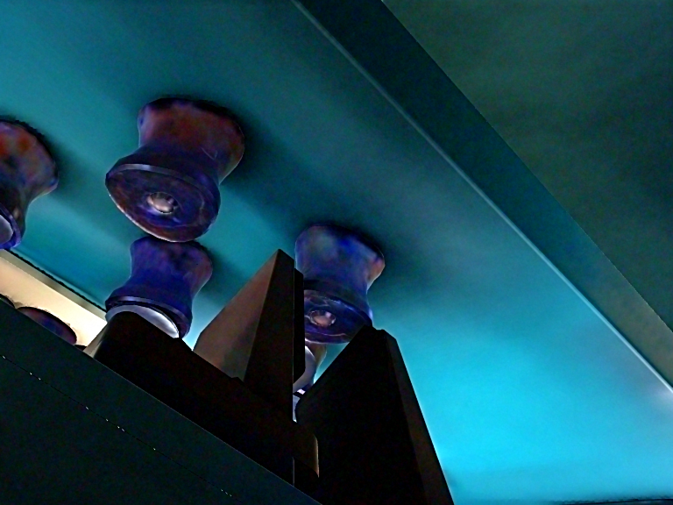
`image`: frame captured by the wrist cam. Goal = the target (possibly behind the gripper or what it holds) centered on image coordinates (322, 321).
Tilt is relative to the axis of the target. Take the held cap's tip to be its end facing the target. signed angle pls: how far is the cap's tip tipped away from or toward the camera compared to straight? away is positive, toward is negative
+18.4°
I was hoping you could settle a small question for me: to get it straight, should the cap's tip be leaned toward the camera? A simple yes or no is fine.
Yes
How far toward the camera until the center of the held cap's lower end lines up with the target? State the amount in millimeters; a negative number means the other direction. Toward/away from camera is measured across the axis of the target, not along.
-0.1
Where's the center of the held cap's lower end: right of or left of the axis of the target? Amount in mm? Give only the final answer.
9.2 mm left
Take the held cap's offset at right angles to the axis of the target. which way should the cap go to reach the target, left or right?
right
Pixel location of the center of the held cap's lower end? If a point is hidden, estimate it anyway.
x=271, y=362
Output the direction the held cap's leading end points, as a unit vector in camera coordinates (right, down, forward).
[0.12, -0.55, 0.83]
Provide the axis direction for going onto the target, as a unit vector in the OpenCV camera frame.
[0.18, -0.78, 0.60]
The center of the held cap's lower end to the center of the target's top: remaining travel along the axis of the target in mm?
13.7 mm
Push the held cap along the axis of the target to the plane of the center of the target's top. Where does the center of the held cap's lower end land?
x=285, y=312
